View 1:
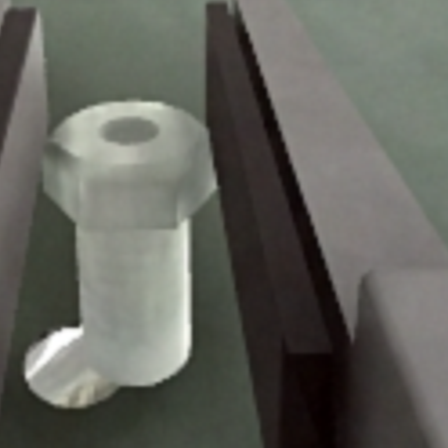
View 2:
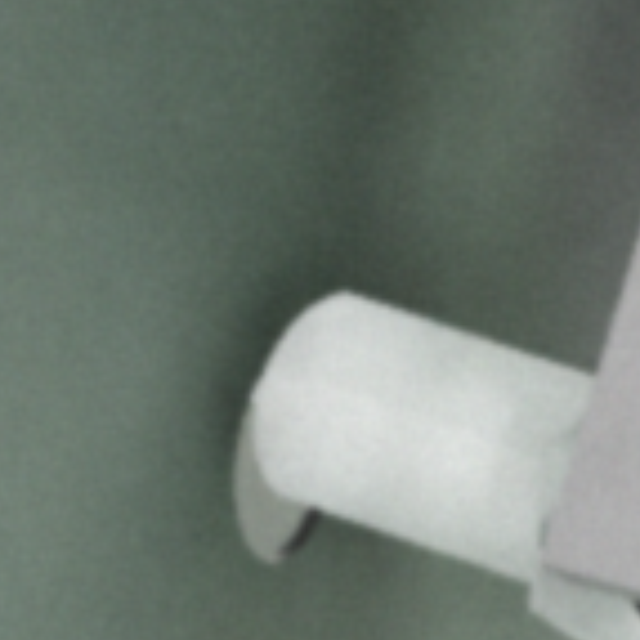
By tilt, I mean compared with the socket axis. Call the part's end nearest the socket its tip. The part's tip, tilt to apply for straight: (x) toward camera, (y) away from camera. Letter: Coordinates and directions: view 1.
y

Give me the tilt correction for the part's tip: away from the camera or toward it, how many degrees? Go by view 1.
Away from the camera, 9°

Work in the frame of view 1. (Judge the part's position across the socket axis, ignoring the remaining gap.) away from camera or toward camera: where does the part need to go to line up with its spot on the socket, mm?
away from camera, 2.5 mm

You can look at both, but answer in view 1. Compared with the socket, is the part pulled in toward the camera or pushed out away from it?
Pulled in

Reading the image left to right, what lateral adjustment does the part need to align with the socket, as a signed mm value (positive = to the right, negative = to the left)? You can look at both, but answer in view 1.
-6.3 mm

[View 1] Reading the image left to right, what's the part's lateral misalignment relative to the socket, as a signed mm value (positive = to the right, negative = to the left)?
+6.3 mm

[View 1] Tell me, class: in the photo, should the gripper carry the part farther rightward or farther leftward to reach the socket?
It should carry it farther leftward.
